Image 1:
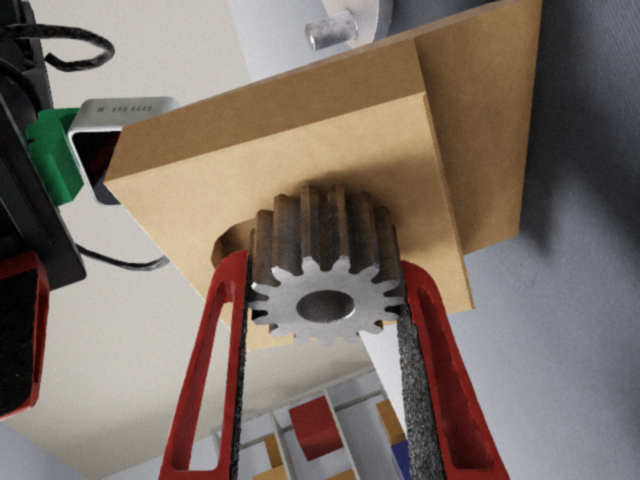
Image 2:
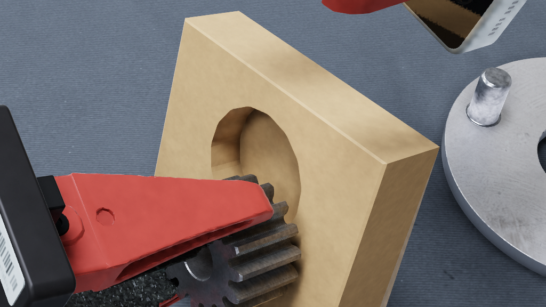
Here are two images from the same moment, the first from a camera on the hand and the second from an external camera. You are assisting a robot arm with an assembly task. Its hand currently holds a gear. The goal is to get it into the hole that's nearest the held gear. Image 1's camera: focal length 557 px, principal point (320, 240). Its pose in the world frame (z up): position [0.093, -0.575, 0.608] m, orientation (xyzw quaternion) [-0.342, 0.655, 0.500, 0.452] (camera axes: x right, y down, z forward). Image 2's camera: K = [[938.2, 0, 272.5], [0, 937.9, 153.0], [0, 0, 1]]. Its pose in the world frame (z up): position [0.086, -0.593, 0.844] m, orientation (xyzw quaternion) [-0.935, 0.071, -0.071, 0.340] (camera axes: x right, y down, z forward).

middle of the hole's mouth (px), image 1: (281, 262)
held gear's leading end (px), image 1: (322, 234)
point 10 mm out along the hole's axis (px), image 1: (280, 288)
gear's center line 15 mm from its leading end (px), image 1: (324, 275)
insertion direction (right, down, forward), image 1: [-0.01, -0.75, 0.66]
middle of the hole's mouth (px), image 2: (253, 172)
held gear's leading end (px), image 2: (258, 235)
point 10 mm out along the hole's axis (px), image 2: (230, 179)
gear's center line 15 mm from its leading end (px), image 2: (223, 247)
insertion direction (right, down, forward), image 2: [0.73, -0.20, 0.66]
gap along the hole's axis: 2 mm
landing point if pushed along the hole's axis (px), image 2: (263, 233)
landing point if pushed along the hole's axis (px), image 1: (322, 228)
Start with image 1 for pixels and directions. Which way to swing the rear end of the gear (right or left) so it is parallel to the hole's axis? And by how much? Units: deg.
1.1 degrees left
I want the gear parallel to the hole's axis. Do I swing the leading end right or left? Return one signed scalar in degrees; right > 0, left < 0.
1.1
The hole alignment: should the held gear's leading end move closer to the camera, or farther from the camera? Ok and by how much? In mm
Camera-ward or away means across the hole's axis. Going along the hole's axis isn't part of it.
17 mm farther
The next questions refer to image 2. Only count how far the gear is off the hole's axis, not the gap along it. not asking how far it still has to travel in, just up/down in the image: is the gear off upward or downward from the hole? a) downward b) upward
a
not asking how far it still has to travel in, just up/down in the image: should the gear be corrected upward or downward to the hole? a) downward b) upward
b
